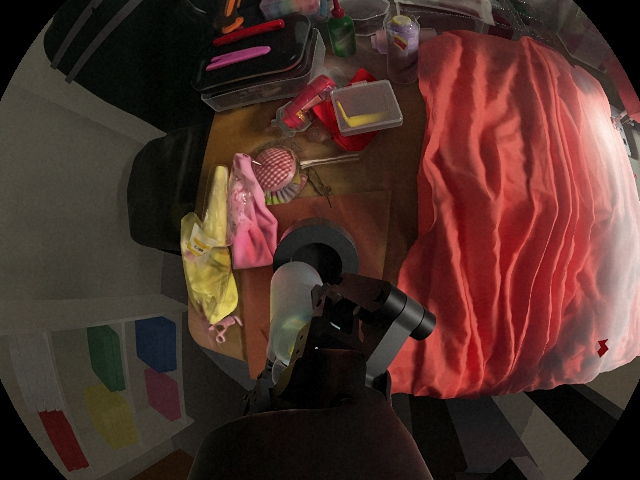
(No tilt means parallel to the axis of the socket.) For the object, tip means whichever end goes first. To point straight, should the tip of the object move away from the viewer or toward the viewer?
toward
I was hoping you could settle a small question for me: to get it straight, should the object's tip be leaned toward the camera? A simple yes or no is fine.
Yes
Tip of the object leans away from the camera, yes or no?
Yes
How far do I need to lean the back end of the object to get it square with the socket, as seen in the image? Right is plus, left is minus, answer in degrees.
-8°
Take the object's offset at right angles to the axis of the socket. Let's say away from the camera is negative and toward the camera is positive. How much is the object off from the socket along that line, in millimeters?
-15 mm
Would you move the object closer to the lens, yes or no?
Yes
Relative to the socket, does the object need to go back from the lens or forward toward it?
Forward toward the lens, 15 mm.
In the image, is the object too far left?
Yes
